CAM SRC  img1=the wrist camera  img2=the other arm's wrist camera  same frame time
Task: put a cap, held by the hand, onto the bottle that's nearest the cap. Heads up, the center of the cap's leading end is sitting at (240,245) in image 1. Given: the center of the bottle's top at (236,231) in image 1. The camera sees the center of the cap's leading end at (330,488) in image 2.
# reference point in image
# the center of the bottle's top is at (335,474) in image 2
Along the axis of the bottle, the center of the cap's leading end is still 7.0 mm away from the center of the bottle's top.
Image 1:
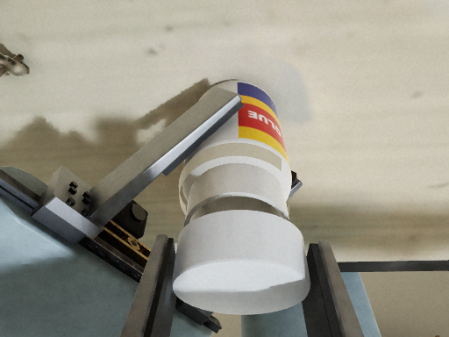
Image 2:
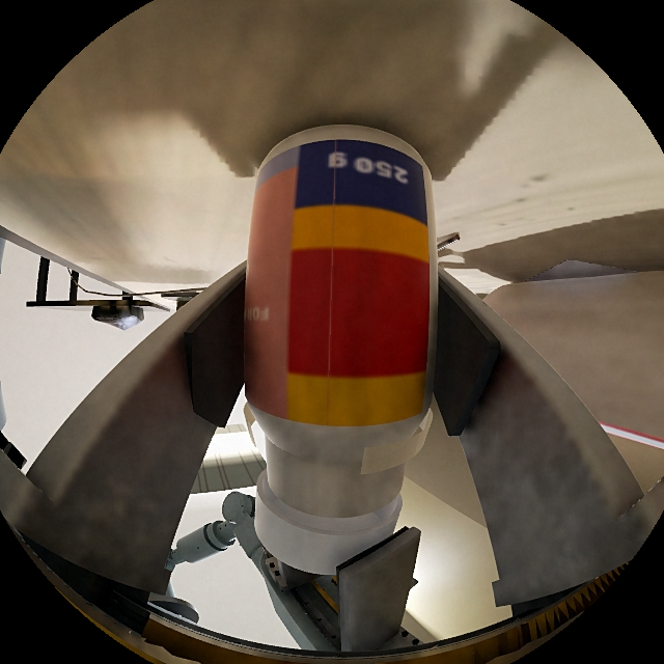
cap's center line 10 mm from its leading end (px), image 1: (240,268)
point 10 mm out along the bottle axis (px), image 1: (236,250)
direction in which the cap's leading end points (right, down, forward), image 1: [0.03, -0.73, 0.68]
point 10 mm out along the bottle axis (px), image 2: (334,496)
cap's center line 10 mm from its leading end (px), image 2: (326,509)
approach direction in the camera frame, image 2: [0.03, -1.00, -0.03]
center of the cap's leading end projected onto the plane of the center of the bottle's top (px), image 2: (331,473)
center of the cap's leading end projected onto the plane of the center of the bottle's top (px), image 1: (240,232)
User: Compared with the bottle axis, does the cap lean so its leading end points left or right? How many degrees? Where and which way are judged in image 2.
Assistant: 7 degrees right
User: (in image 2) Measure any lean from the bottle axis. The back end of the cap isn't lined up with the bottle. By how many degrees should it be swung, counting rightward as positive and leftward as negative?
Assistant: +7°
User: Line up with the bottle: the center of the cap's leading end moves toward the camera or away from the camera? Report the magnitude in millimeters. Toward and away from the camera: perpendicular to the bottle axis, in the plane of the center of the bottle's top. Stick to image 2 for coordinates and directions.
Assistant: 0.7 mm toward
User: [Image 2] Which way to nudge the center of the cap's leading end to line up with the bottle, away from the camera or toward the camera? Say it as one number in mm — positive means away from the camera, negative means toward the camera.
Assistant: -0.7
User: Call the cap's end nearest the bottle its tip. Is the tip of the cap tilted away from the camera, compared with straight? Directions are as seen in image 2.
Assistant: Yes
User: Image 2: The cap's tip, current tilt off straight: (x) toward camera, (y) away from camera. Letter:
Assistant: y
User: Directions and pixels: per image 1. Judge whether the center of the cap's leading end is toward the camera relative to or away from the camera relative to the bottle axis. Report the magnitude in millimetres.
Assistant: 0.9 mm away
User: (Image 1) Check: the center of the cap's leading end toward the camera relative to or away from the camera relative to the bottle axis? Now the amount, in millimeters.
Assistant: 0.9 mm away
